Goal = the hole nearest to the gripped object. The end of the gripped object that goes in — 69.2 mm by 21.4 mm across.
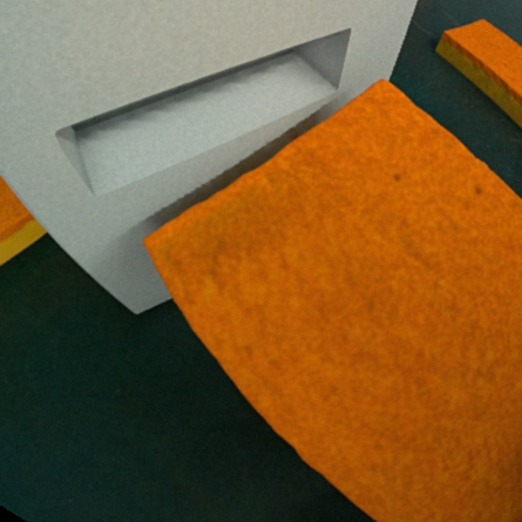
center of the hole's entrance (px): [229, 108]
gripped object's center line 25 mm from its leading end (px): [347, 247]
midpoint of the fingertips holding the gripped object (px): [504, 418]
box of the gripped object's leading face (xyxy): [137, 73, 384, 255]
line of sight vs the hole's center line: 52.6 deg
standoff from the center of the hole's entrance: 10.1 mm
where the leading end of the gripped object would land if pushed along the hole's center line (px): [254, 139]
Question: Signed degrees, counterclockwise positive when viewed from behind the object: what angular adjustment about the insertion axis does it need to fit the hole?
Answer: -11.4
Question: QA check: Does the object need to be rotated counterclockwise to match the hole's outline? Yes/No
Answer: No
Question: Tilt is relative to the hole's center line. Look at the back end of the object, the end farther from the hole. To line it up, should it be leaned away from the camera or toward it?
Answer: Toward it
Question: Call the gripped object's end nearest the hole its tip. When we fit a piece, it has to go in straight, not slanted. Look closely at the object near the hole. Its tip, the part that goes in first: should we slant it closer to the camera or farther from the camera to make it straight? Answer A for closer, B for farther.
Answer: B
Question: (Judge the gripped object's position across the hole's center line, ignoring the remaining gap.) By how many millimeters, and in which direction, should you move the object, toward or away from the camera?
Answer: 16.8 mm toward the camera
